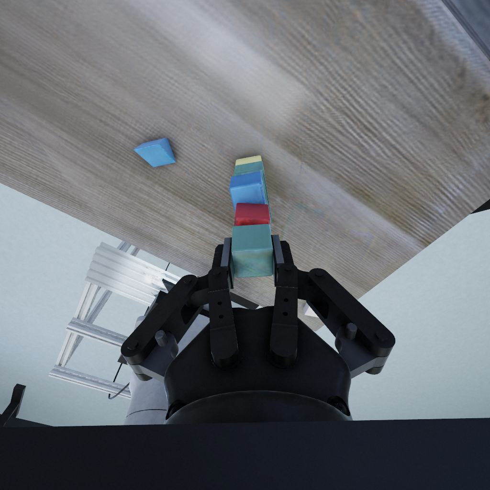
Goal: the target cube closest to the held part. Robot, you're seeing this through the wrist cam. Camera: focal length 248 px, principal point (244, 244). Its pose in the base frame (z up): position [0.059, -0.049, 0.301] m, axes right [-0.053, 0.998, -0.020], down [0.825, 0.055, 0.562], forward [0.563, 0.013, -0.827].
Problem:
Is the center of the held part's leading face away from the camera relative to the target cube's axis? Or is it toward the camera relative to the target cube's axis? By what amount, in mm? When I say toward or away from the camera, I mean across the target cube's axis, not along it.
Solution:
away, 0.3 mm
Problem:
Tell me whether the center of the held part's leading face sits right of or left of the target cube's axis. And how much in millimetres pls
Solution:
right, 0.3 mm
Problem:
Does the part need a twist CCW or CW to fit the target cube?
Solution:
It needs a 7° twist CW.
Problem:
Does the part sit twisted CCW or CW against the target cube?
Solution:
It sits twisted 7° CCW.
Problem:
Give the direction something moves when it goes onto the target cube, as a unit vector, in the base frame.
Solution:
[0.00, 0.00, -1.00]
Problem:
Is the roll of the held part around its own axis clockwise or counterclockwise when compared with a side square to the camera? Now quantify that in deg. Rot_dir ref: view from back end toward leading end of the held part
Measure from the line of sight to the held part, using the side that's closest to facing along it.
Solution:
counterclockwise, 2°
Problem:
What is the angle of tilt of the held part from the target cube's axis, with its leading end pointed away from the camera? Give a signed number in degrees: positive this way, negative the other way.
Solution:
-9
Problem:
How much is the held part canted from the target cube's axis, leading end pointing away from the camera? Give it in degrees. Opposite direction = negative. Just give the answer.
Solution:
-9
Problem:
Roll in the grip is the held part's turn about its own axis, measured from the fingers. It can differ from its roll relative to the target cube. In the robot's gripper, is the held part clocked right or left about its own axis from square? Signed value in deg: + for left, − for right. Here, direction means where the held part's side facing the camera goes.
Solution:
0
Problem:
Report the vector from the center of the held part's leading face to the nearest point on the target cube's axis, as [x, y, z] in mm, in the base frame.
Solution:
[-0.3, -0.3, 0.0]
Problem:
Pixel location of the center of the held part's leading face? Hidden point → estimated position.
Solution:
(251, 238)
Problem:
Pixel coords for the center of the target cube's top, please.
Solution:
(251, 233)
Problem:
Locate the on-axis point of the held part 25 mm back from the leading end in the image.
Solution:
(252, 261)
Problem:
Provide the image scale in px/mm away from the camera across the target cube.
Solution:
1.0
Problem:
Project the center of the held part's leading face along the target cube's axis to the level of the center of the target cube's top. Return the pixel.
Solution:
(251, 233)
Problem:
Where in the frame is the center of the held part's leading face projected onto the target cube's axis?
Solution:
(251, 238)
